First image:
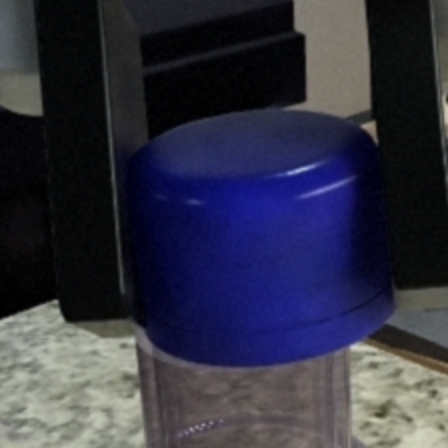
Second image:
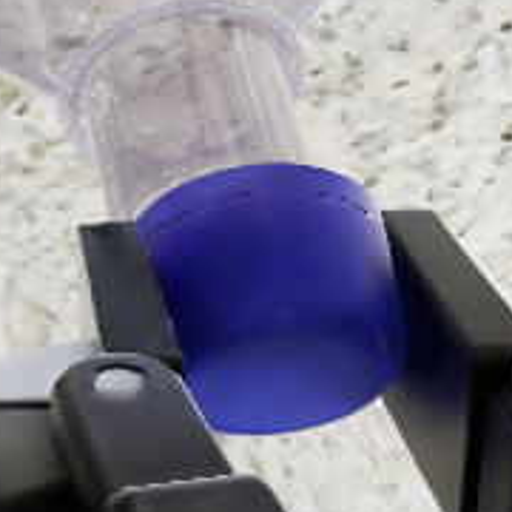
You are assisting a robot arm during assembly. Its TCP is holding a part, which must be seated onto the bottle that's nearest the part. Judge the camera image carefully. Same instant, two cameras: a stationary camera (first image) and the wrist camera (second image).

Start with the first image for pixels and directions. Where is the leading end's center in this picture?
(272, 308)

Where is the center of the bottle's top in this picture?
(242, 324)

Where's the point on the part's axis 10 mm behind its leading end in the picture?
(260, 227)

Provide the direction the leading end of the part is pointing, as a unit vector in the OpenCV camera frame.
[0.08, 0.85, 0.52]

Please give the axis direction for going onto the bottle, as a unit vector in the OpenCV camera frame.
[0.00, 0.86, 0.51]

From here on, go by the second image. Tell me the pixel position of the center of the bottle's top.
(217, 220)

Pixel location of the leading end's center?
(251, 238)

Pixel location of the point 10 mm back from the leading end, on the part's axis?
(264, 310)

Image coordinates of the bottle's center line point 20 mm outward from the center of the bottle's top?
(258, 366)

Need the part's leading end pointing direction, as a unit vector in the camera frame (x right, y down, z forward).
[-0.02, -0.80, 0.60]

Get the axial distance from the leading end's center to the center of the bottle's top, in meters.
0.002

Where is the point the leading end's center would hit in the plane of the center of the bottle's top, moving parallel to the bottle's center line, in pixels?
(246, 222)

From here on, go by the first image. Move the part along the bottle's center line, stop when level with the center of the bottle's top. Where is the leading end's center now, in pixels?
(273, 327)

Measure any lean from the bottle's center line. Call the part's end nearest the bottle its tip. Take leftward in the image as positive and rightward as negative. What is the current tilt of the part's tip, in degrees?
-5°

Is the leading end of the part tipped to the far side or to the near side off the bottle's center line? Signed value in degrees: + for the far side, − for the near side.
1

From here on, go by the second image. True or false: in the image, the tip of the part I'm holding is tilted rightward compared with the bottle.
True

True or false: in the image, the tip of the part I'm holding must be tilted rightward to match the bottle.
False
